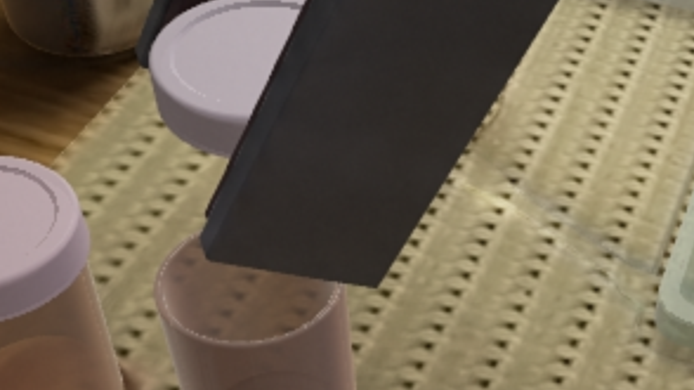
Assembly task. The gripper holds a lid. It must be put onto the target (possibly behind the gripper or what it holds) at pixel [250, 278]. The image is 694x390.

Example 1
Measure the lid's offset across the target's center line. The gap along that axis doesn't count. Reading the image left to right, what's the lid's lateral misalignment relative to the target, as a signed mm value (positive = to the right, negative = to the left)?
+5.4 mm
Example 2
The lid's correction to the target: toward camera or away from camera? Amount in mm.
Toward camera, 11.2 mm.
